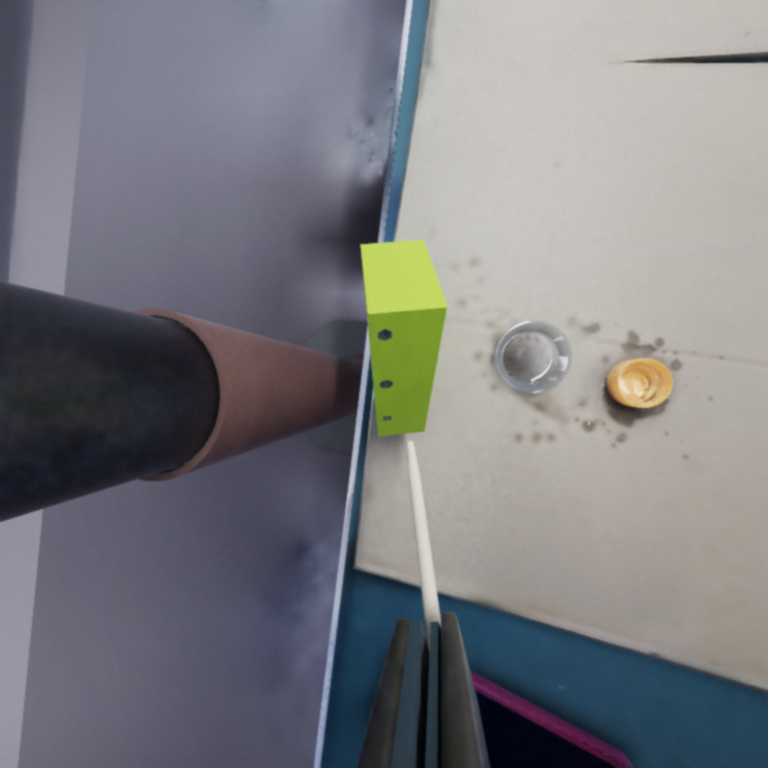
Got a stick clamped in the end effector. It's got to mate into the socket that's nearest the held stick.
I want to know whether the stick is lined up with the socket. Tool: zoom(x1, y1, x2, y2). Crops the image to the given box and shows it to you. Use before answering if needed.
zoom(320, 360, 480, 520)
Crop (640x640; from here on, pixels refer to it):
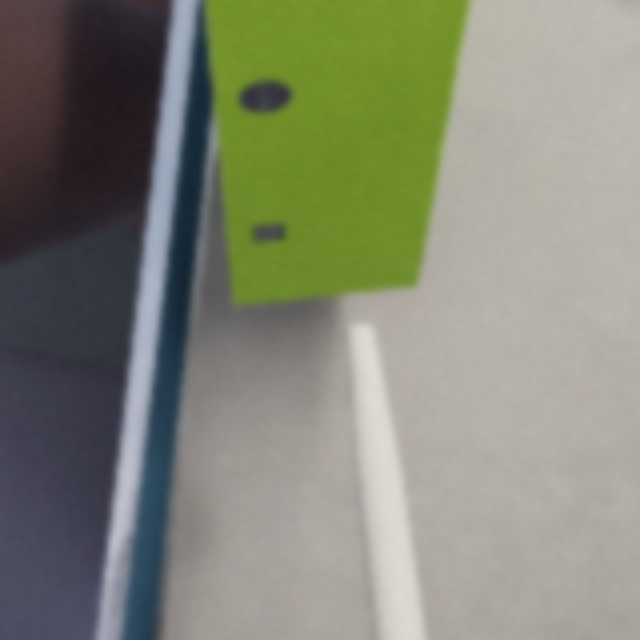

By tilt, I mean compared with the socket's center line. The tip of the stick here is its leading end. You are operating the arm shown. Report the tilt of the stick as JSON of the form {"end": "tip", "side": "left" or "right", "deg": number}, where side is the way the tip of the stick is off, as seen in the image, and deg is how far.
{"end": "tip", "side": "right", "deg": 2}

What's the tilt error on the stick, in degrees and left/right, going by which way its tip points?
2° right

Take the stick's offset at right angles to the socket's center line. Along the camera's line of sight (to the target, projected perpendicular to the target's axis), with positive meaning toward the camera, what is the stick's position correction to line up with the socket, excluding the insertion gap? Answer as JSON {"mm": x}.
{"mm": 9.3}

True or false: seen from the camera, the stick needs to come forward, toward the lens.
True

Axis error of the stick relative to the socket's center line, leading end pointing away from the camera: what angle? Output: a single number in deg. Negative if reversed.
+13

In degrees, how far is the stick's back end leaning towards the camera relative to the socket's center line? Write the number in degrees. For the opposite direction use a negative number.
+13

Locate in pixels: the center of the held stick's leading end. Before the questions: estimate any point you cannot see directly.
[359, 329]

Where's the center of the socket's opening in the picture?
[265, 97]

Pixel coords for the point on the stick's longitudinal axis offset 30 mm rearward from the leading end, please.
[391, 582]

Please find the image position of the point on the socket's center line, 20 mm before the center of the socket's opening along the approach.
[284, 239]

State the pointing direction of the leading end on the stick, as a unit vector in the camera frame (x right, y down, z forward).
[-0.04, -0.65, 0.76]

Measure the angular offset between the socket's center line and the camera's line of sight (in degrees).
54 degrees

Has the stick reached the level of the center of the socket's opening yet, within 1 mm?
No

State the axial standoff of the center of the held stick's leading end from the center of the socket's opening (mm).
27.7 mm

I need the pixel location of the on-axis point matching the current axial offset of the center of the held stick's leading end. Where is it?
[292, 302]

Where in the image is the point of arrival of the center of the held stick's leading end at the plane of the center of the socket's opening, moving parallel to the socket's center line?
[325, 131]

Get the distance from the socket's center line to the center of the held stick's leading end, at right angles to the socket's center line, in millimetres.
11.5 mm
